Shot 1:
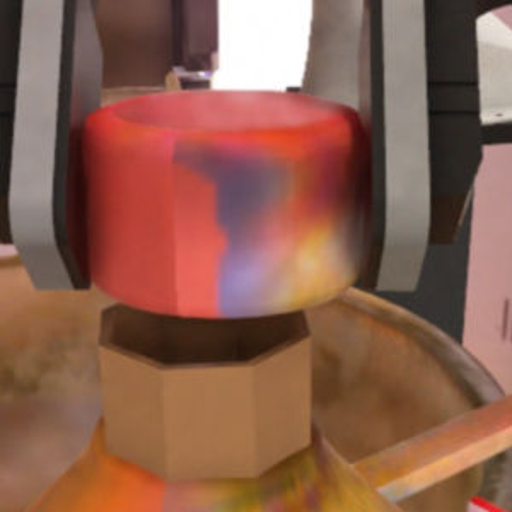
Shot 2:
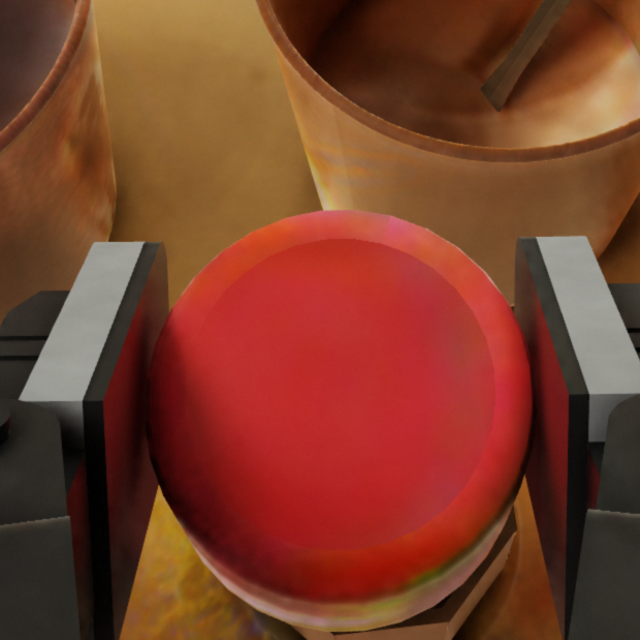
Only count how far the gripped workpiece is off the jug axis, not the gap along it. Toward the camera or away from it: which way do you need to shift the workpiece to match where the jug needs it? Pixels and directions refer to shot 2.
Toward
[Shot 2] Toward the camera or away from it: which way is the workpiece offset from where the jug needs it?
Away
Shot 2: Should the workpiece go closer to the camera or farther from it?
Closer
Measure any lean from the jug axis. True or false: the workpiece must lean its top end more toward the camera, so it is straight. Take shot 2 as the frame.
False
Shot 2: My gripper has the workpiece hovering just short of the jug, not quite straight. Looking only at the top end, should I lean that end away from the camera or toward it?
Away from the camera.
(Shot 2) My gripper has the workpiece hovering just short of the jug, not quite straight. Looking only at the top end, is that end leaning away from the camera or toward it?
Toward the camera.
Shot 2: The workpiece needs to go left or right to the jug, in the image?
Right
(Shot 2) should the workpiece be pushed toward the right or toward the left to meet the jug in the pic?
toward the right
